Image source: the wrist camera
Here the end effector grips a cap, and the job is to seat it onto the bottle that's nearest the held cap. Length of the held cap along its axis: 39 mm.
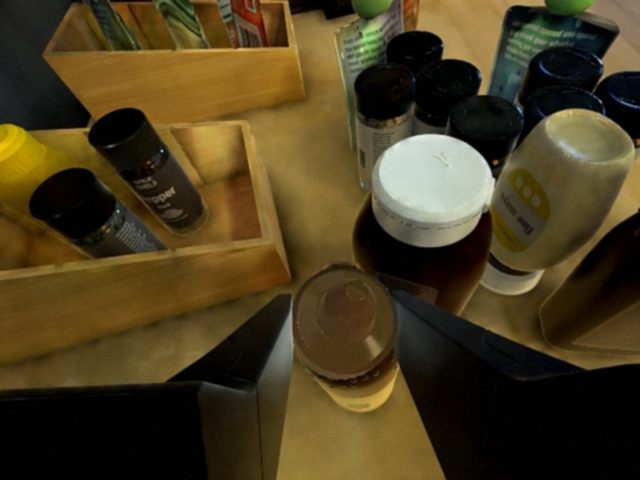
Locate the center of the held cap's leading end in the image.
[339, 328]
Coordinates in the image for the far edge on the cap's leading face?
[329, 283]
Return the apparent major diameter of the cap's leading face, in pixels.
99
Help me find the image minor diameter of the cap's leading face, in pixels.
95
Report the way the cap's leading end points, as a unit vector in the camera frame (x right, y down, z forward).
[-0.05, 0.44, 0.90]
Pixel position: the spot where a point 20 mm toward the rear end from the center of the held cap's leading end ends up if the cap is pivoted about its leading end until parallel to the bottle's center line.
[332, 305]
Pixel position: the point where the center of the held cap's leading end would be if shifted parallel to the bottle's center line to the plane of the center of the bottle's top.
[341, 335]
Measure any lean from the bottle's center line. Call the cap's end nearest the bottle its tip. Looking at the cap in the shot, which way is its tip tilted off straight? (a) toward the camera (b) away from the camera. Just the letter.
b
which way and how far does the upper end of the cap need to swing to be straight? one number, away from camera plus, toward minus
+8.1°
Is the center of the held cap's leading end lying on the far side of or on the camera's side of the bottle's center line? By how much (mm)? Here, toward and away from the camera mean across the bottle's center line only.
16 mm to the camera's side
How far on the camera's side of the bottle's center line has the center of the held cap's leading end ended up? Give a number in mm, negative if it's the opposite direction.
+16
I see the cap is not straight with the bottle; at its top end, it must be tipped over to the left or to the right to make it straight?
It must be tipped to the left.
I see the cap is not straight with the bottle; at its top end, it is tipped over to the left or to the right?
It is tipped to the right.
